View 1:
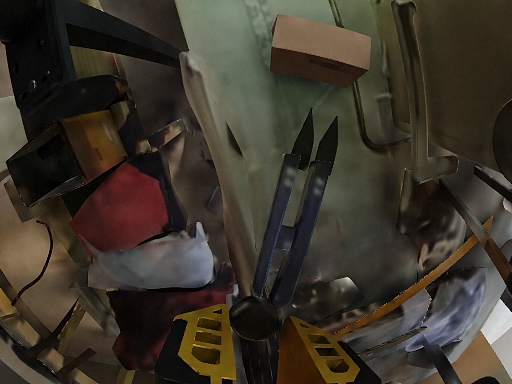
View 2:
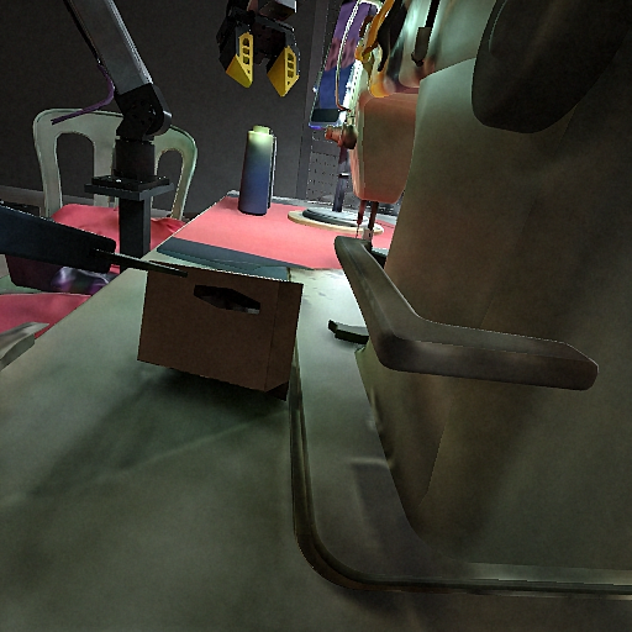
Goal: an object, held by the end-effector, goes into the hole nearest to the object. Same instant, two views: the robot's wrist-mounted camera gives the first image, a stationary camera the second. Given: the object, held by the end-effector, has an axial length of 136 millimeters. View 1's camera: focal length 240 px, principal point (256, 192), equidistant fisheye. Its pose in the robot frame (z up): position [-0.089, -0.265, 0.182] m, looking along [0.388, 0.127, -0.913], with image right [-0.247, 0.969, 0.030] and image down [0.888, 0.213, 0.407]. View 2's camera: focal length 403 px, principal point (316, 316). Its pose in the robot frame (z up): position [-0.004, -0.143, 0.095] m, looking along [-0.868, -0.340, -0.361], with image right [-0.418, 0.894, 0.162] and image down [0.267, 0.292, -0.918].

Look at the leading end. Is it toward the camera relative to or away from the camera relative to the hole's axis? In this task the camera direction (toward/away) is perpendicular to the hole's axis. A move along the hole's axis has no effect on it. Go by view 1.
toward

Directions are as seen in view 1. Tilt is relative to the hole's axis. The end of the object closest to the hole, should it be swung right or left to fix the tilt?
It should be swung left.

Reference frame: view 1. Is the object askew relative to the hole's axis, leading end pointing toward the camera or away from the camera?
away
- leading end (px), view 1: (324, 111)
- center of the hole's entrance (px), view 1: (331, 66)
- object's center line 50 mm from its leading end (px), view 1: (301, 203)
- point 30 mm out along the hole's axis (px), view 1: (324, 114)
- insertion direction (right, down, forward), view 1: [0.18, -0.97, -0.14]
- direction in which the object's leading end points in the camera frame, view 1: [0.26, -0.97, -0.05]
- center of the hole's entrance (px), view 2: (226, 298)
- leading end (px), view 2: (167, 271)
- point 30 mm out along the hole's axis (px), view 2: (171, 297)
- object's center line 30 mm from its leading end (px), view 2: (70, 248)
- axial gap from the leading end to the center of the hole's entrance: 30.4 mm
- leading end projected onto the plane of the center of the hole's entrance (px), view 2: (223, 278)
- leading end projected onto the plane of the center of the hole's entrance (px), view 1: (331, 61)

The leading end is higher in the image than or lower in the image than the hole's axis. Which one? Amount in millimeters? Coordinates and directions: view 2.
higher, 7.2 mm
